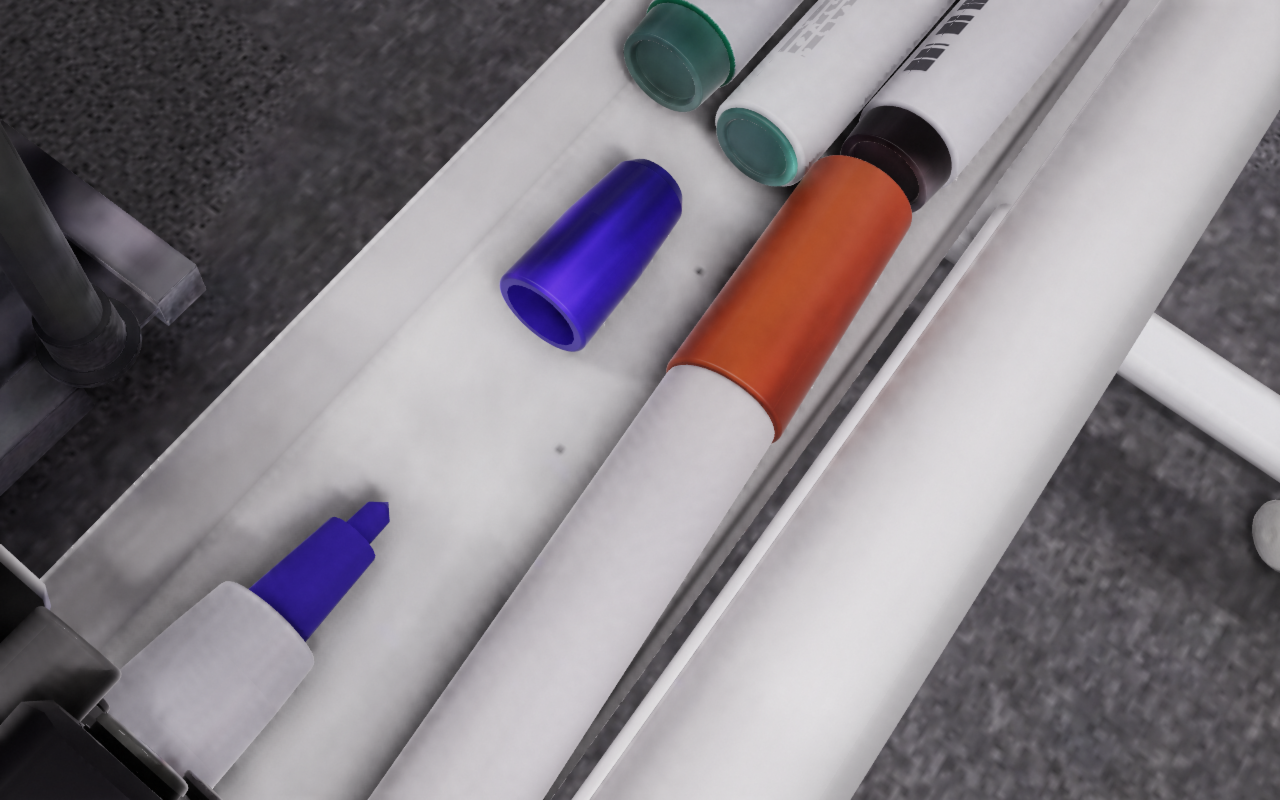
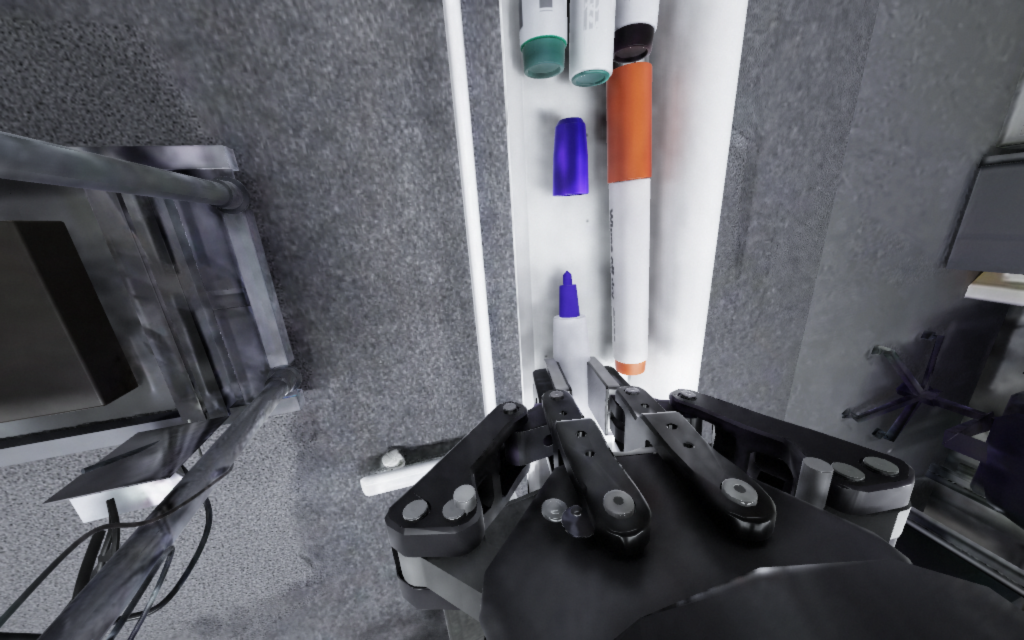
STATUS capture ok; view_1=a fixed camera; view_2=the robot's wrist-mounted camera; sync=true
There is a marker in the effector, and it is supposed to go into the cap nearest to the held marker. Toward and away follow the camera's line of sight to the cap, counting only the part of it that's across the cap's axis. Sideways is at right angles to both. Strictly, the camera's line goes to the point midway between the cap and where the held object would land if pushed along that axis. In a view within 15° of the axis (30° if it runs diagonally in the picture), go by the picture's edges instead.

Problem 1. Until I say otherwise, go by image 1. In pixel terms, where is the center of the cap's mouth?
(540, 315)
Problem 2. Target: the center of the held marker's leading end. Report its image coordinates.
(388, 502)
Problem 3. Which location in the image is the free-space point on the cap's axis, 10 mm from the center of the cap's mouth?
(496, 366)
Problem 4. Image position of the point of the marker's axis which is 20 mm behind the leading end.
(281, 610)
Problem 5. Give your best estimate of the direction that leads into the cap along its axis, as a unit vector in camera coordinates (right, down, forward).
[0.58, -0.72, 0.37]
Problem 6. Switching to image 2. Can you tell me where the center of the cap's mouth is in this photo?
(570, 195)
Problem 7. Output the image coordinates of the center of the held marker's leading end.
(566, 270)
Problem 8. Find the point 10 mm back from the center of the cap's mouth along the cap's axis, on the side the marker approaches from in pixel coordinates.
(570, 219)
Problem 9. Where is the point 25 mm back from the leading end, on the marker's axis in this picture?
(569, 322)
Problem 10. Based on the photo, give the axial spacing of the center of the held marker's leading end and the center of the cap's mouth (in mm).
33
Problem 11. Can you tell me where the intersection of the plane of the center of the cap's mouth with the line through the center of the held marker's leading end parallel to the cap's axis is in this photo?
(566, 195)
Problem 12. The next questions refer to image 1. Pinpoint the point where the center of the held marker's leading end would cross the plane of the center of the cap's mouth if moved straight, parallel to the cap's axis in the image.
(539, 329)
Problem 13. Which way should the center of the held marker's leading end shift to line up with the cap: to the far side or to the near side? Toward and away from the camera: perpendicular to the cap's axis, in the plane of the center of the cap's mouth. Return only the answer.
Near side
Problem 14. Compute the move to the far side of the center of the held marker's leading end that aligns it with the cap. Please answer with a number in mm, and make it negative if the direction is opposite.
-4
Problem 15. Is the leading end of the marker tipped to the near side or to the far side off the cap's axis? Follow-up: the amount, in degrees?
8 degrees to the far side
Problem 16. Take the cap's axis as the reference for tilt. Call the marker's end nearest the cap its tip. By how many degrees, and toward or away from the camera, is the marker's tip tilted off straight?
8 degrees, away from the camera.
